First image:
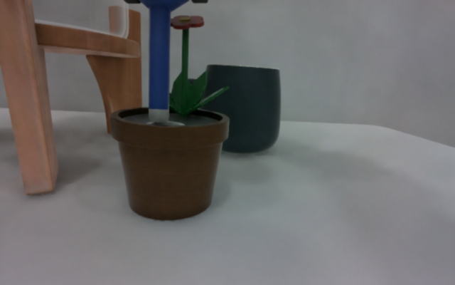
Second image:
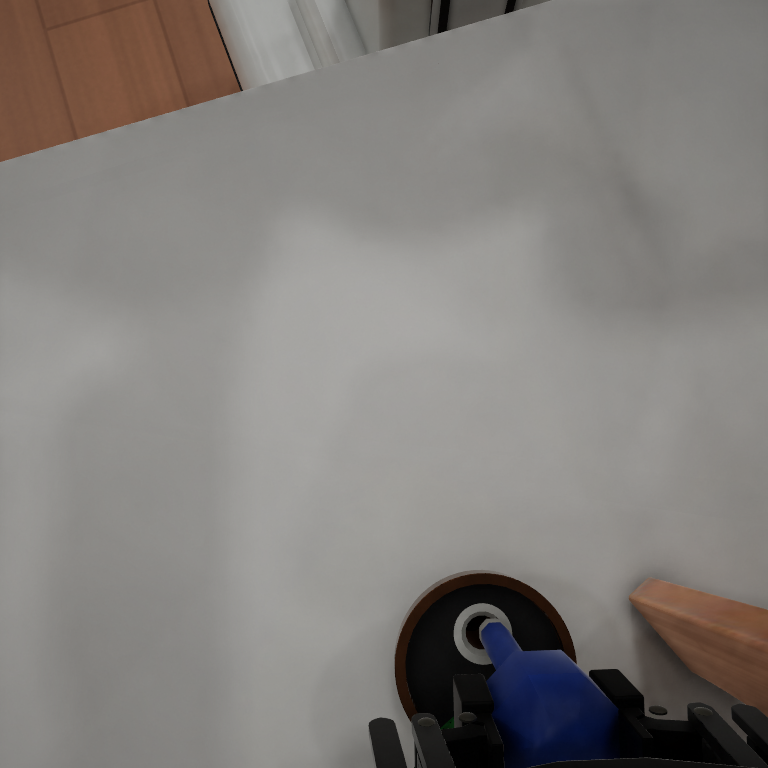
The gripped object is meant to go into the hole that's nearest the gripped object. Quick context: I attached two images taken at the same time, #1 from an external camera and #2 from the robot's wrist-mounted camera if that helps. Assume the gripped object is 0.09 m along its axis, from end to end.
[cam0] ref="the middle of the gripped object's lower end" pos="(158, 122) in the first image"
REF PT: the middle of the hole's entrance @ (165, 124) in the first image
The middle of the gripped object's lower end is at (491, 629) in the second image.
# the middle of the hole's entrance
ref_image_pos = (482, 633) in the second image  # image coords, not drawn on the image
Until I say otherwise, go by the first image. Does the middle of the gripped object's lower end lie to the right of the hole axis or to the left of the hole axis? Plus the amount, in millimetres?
Left, 3 mm

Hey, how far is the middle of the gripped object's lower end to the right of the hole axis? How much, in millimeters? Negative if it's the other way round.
-3

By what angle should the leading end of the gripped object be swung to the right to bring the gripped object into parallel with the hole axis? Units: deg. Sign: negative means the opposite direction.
1

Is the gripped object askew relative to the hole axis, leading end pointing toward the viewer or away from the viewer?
Toward

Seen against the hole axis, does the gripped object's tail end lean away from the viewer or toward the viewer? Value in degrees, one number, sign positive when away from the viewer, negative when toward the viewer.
7
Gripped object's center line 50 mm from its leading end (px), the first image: (159, 25)
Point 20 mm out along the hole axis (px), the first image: (165, 87)
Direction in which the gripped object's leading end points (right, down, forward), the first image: [-0.05, 0.99, 0.14]
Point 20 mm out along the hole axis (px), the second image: (491, 646)
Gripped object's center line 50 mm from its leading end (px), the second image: (524, 685)
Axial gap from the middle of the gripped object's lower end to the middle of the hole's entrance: 2 mm
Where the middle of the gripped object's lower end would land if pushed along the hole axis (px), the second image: (490, 629)
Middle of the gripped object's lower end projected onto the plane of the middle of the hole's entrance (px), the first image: (158, 124)
